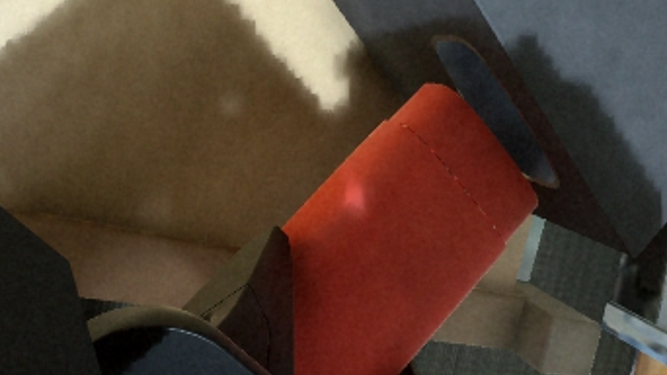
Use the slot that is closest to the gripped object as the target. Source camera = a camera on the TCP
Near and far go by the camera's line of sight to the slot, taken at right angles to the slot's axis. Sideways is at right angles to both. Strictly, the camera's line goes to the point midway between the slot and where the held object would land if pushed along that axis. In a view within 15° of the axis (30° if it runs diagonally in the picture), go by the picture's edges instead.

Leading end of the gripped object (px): (482, 144)
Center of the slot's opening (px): (495, 113)
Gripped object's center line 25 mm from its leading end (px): (413, 221)
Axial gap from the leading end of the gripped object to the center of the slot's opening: 0.5 cm
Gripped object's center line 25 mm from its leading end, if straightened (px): (409, 217)
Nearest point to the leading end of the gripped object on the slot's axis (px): (479, 129)
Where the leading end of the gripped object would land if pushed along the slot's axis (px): (497, 129)

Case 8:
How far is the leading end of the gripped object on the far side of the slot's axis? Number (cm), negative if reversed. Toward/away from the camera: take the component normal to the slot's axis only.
0.6

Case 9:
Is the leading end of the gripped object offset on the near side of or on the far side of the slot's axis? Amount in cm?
0.6 cm to the far side

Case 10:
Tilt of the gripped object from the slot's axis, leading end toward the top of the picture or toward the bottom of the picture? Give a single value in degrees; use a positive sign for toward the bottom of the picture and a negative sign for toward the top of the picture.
-3
